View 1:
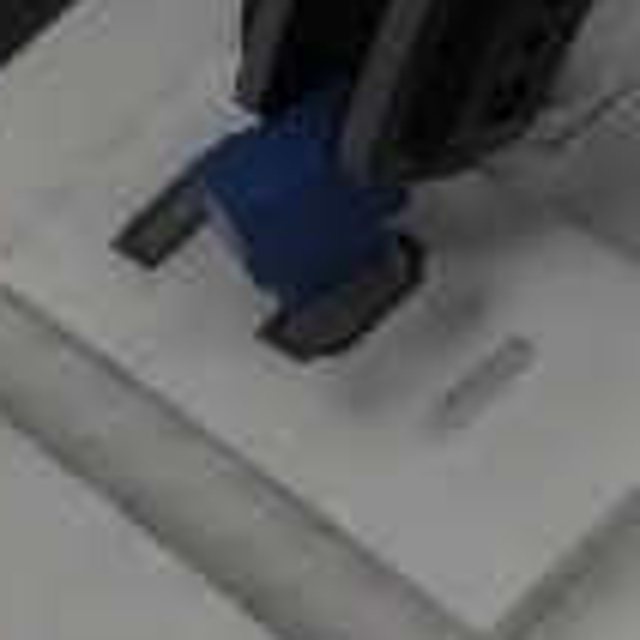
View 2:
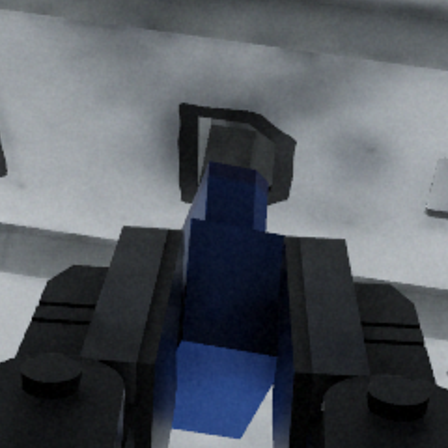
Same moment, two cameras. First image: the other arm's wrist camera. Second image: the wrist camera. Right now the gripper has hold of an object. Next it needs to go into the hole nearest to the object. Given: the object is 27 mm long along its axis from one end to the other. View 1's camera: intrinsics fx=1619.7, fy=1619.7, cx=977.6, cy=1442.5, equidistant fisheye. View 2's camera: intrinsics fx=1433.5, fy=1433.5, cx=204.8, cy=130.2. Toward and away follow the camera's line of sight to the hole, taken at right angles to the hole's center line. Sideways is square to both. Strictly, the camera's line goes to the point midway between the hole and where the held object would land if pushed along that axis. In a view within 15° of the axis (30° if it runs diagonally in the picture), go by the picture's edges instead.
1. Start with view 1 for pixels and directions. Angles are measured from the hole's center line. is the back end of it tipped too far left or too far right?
right
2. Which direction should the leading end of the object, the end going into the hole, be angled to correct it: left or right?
right
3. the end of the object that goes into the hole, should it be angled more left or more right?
right
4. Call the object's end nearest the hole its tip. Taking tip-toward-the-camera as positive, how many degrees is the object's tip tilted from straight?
-4 degrees
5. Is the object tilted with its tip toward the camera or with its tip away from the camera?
It's tilted 4° with its tip away from the camera.
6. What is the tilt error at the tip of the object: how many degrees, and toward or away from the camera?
4° away from the camera
